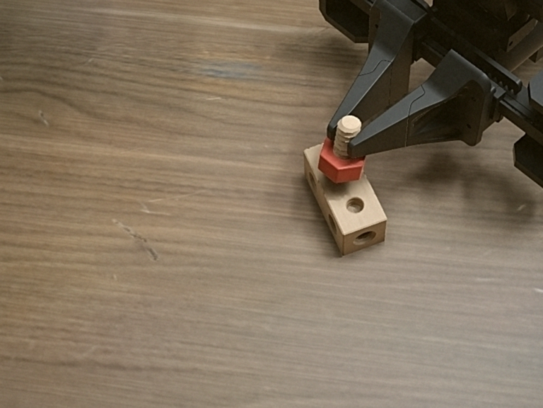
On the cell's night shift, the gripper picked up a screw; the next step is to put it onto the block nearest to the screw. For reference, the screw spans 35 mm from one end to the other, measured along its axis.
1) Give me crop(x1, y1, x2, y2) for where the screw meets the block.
crop(240, 90, 430, 280)
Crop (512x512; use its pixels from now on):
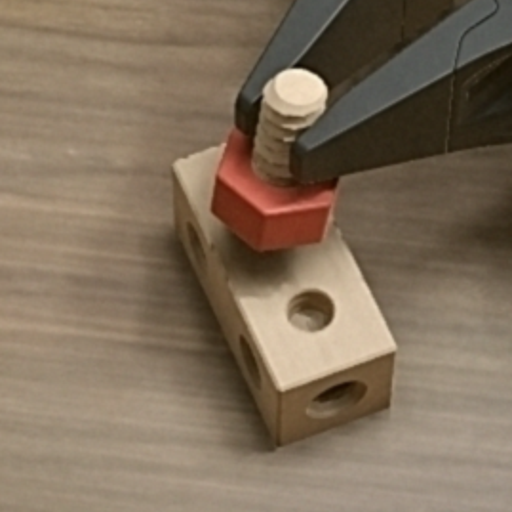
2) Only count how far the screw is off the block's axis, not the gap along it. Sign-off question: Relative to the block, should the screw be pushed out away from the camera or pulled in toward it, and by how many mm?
In toward the camera, 3.8 mm
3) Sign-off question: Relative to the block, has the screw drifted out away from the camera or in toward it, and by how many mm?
Out away from the camera, 3.8 mm
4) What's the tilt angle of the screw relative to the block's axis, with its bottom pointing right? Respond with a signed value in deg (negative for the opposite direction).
-7
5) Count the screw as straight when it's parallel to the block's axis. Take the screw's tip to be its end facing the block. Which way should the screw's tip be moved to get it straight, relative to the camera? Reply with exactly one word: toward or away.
away
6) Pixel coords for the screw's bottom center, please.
[273, 204]
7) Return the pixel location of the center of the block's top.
[282, 252]
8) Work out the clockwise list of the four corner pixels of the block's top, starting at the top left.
[169, 160], [286, 119], [399, 347], [278, 391]
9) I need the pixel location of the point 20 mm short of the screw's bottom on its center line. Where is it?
[286, 138]
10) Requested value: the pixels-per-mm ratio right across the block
4.8
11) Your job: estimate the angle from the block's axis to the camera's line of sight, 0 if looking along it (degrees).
31
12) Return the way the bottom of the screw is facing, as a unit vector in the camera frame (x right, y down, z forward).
[-0.08, 0.62, 0.78]
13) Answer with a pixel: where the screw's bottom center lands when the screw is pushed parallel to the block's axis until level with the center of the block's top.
[273, 236]
